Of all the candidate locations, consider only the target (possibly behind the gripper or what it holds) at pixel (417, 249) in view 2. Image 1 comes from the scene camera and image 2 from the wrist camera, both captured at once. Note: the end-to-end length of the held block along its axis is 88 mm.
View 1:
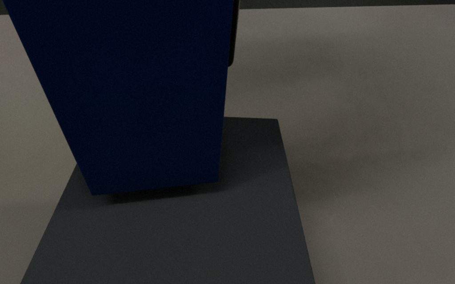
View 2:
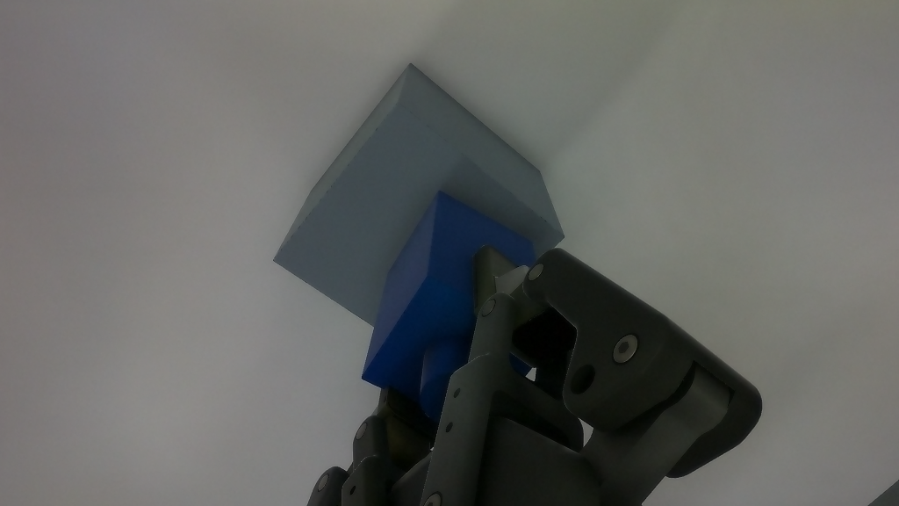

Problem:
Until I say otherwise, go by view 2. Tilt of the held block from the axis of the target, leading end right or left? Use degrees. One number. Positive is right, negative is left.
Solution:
2
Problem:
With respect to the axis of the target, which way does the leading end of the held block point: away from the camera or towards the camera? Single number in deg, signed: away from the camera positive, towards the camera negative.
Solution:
1
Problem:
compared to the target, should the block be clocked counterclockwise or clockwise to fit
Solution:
clockwise
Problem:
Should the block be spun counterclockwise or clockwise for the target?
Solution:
Clockwise
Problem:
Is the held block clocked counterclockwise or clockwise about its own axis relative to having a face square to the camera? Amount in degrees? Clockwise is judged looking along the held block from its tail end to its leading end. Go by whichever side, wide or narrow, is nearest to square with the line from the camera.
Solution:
Clockwise, 29 degrees
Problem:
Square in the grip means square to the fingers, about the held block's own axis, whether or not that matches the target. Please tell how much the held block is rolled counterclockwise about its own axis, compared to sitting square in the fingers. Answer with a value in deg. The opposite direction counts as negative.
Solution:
9
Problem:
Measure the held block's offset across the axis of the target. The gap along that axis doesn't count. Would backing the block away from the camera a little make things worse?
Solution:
No
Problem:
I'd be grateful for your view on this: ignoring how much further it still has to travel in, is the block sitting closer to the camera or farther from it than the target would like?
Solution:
closer
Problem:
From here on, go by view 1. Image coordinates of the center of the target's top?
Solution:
(183, 185)
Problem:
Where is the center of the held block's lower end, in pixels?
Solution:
(156, 144)
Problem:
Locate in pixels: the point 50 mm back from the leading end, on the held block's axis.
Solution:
(138, 24)
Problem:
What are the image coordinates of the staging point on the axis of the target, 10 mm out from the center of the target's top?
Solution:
(182, 168)
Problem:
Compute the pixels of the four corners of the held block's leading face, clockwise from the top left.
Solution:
(104, 113), (203, 106), (218, 182), (91, 196)
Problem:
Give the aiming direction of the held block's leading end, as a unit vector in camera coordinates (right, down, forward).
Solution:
[-0.07, 0.70, 0.71]
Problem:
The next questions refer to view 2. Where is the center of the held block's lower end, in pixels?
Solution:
(458, 258)
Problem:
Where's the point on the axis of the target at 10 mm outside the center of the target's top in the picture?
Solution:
(416, 260)
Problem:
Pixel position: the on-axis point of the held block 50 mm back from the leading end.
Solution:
(456, 325)
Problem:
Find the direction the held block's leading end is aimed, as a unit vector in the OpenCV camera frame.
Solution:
[0.03, -0.45, 0.89]
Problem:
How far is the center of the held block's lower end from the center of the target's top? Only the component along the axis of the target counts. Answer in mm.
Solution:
9.3 mm
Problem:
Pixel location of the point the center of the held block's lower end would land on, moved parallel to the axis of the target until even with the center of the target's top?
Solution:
(458, 247)
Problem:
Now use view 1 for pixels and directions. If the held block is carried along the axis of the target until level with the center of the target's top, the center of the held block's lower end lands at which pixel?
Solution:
(158, 159)
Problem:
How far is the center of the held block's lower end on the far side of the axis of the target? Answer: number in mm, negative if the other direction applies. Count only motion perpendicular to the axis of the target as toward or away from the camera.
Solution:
15.3
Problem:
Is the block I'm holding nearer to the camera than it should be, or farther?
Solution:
It's farther than it should be.
